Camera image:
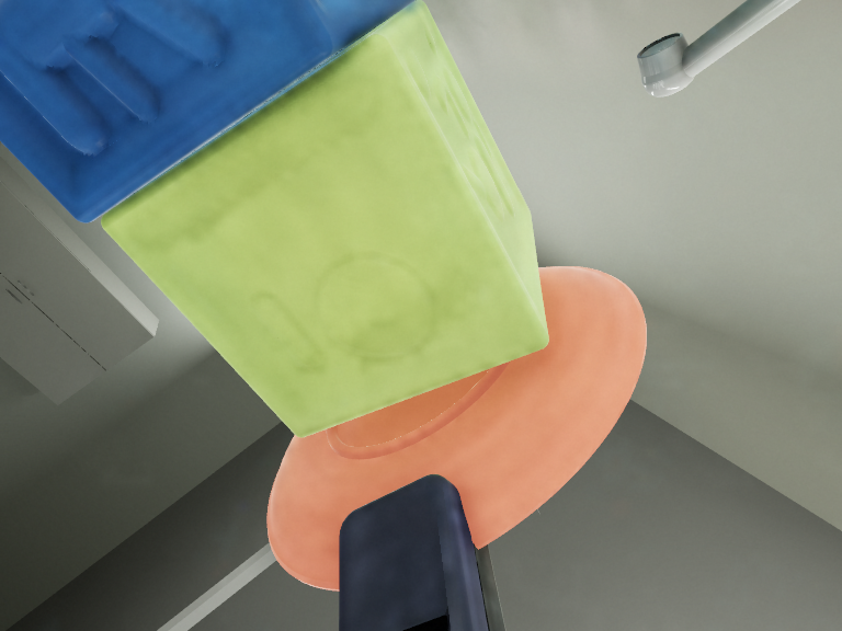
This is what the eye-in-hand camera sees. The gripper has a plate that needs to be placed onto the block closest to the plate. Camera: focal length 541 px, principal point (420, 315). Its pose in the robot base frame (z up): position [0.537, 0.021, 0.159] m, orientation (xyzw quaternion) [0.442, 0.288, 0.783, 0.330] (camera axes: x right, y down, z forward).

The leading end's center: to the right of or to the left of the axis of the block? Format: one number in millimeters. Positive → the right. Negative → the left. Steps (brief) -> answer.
Leading end at (417, 365), block at (427, 317)
Gap along the axis ≈ 9.9 mm
Pushed straight on, it lands at (394, 334)
Its miss has a component of 36.0 px to the left
Scale that way ≈ 4.5 px/mm
Offset = 36.0 / 4.5 = 8.0 mm
Answer: -8.0
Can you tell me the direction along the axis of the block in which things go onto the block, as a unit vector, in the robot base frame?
[0.00, 0.00, -1.00]
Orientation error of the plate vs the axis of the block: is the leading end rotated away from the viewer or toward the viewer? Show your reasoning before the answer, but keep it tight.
Leading end at (417, 365)
10 mm back along its center line: (440, 396)
If it were straight, that would be at (438, 395)
The difference has a component of 2.8 px toward the viewer
At about 2.39 px/mm, that's 2.8 / 2.39 = 1.2 mm
Its tail end leans asin(1.2 / 10) = 7° that way, so its leading end points away from the viewer
Answer: Away
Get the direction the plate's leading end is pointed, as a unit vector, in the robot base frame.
[0.12, 0.00, -0.99]
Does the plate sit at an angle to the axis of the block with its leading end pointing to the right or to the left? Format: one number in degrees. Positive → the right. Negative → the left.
-1
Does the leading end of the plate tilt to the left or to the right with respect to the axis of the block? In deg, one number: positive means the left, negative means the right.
1
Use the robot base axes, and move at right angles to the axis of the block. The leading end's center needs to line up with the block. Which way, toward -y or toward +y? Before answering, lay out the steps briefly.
Move to the right ≈ 8.0 mm, along [-0.15, 0.99, 0.00]
Move away from the viewer ≈ -2.2 mm, along [0.99, 0.15, 0.00]
y: 8.0 × 0.99 + -2.2 × 0.15 = 7.6 mm
Answer: +y
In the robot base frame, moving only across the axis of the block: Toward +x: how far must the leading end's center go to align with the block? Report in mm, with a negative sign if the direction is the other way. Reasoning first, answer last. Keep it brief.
Move to the right ≈ 8.0 mm, along [-0.15, 0.99, 0.00]
Move away from the viewer ≈ -2.2 mm, along [0.99, 0.15, 0.00]
x: 8.0 × -0.15 + -2.2 × 0.99 = -3.4 mm
Answer: -3.4
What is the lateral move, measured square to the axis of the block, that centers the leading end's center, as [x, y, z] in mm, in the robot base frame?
[-3.4, 7.6, 0.0]
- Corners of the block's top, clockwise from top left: (352, 299), (532, 215), (554, 350), (297, 443)
